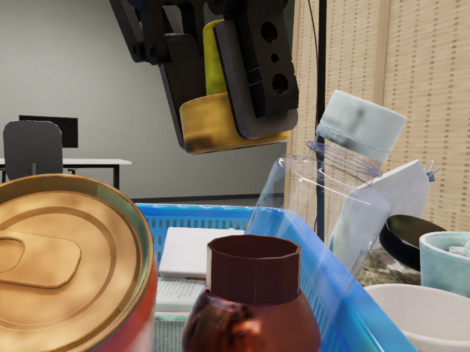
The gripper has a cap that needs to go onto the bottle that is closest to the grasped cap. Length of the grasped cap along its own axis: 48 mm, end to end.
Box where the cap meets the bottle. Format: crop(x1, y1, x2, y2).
crop(130, 110, 340, 320)
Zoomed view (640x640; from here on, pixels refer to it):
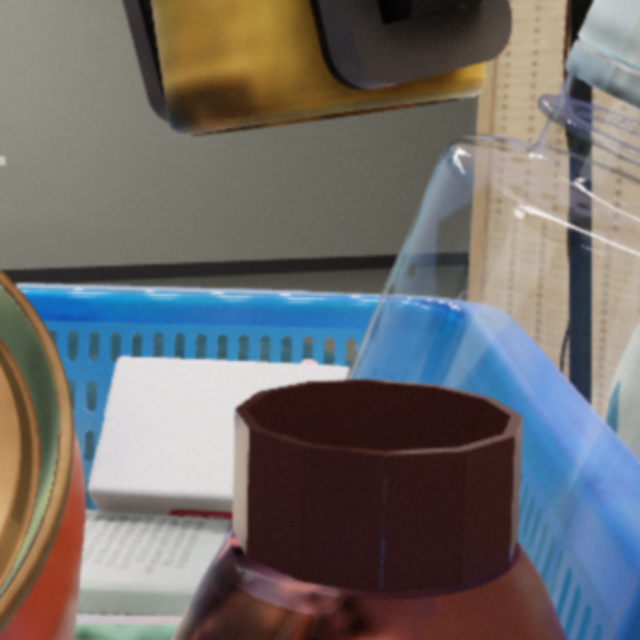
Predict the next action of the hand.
Tilt the cap's upper end 9° right, pivoting on its lower end. Shift the cap 7 mm right and 9 mm closer to the camera. Then guide it straight on.
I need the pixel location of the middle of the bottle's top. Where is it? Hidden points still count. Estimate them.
[378, 412]
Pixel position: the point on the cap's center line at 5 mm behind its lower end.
[324, 78]
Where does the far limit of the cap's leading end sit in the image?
[332, 118]
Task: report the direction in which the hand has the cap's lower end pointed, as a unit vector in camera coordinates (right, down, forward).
[0.14, 0.99, 0.05]
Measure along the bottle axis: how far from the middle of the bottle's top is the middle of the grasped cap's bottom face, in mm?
36 mm
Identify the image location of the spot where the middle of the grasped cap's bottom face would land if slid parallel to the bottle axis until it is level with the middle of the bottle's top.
[322, 391]
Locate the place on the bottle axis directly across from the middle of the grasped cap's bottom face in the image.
[387, 118]
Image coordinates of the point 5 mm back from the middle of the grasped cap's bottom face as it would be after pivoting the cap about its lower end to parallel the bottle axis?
[330, 77]
